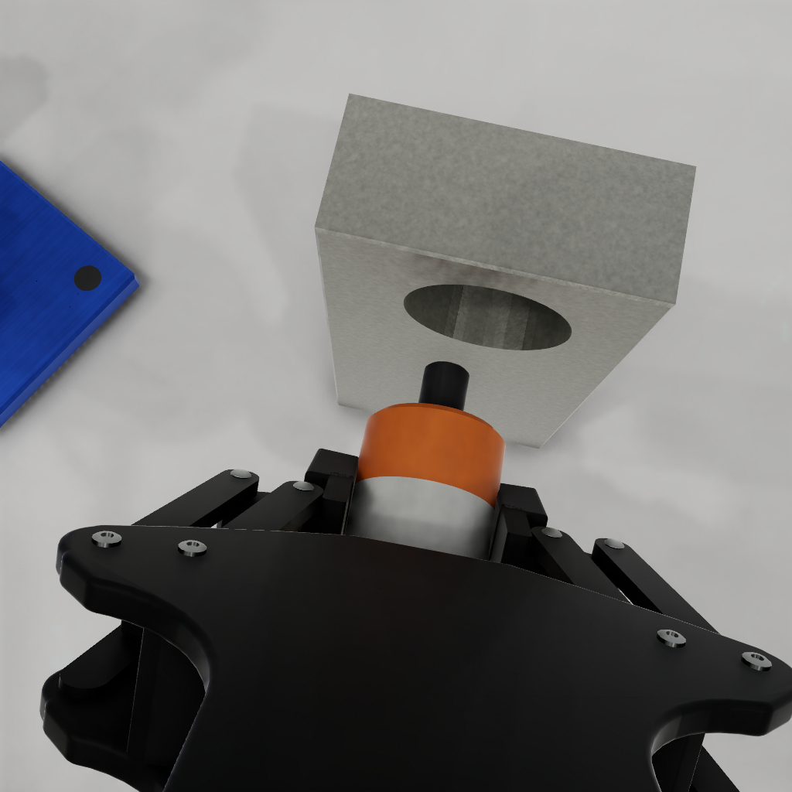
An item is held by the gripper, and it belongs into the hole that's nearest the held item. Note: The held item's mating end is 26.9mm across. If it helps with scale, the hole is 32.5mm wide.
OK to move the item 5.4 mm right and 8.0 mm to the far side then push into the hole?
No. That move goes the wrong way. Swing the item's rear end 10 degrees to the far side, pivoting on its leading end. Shift the item 5.4 mm right and 8.0 mm to the near side. Then slide it straight in.
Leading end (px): [447, 370]
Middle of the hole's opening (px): [486, 319]
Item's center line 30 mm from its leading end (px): [421, 514]
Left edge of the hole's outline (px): [403, 302]
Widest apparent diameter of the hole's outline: 171 px
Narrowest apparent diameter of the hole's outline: 58 px
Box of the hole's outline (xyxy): [403, 284, 571, 350]
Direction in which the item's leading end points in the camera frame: [0.18, -0.89, 0.41]
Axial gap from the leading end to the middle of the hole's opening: 9.2 mm
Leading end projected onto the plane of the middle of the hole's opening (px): [456, 327]
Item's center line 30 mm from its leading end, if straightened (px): [415, 519]
